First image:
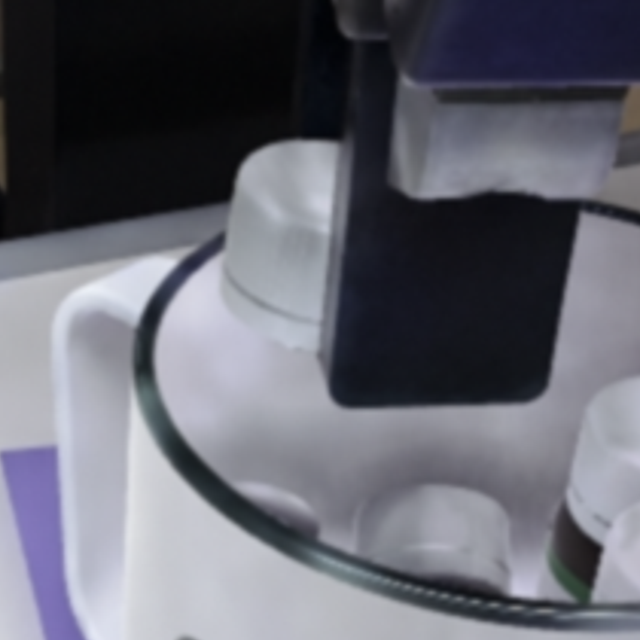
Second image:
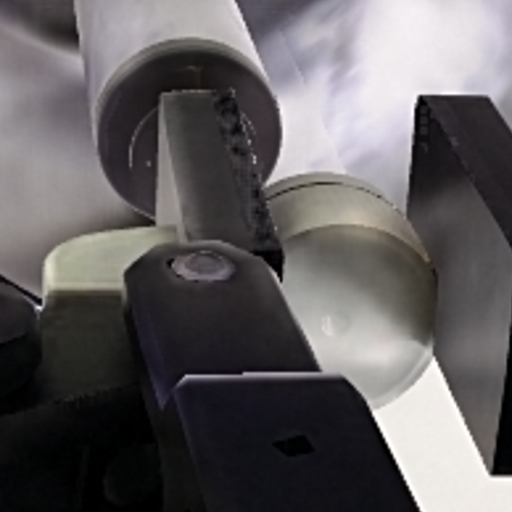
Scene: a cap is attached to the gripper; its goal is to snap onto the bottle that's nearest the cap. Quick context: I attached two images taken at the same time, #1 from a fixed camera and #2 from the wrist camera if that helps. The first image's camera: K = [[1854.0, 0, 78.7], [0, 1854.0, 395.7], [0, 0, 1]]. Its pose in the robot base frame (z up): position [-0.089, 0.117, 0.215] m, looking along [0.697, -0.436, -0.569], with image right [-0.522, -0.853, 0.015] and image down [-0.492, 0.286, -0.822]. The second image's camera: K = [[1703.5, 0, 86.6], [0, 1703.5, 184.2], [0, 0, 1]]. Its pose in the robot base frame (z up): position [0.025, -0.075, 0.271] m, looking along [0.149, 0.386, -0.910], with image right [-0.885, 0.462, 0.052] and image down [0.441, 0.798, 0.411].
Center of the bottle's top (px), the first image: [249, 524]
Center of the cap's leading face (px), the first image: [323, 300]
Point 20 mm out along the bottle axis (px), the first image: [262, 382]
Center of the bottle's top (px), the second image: [197, 169]
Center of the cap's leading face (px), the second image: [314, 269]
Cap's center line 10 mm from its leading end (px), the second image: [331, 309]
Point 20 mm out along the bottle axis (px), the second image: [217, 240]
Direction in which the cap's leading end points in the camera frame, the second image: [-0.04, -0.35, 0.94]
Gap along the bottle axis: 35.3 mm
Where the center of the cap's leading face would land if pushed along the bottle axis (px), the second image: [264, 137]
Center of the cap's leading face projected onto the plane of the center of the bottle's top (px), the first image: [295, 567]

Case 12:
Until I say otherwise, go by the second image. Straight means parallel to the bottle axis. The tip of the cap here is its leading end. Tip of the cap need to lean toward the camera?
Yes

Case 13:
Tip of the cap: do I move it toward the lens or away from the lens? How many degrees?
Toward the lens, 3.9°

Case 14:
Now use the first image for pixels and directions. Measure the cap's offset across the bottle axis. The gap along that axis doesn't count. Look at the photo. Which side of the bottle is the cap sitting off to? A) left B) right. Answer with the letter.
B

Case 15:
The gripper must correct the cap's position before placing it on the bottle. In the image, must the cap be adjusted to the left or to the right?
To the left
